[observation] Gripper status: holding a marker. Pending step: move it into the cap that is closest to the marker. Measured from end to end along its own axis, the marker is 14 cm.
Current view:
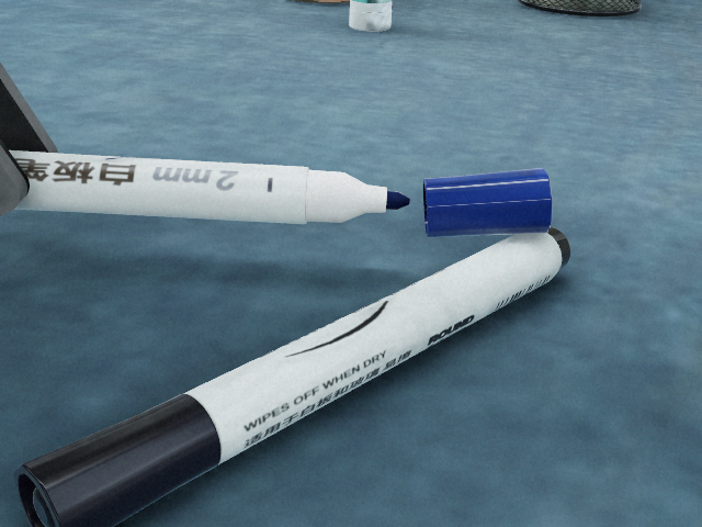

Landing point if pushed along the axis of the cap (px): x=425, y=200
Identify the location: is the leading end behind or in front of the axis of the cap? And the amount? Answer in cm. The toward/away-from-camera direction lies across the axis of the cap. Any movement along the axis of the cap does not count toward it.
Can't tell exactly from this view: probably between 1.10 cm in front and 1.10 cm behind. A closer look or another angle would help.
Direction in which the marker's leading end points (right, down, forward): [1.00, 0.05, 0.00]
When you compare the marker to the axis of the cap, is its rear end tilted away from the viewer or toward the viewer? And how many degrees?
Toward, 2°
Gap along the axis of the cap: 0.39 cm
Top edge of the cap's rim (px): x=423, y=182
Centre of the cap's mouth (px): x=425, y=208
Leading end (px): x=409, y=201
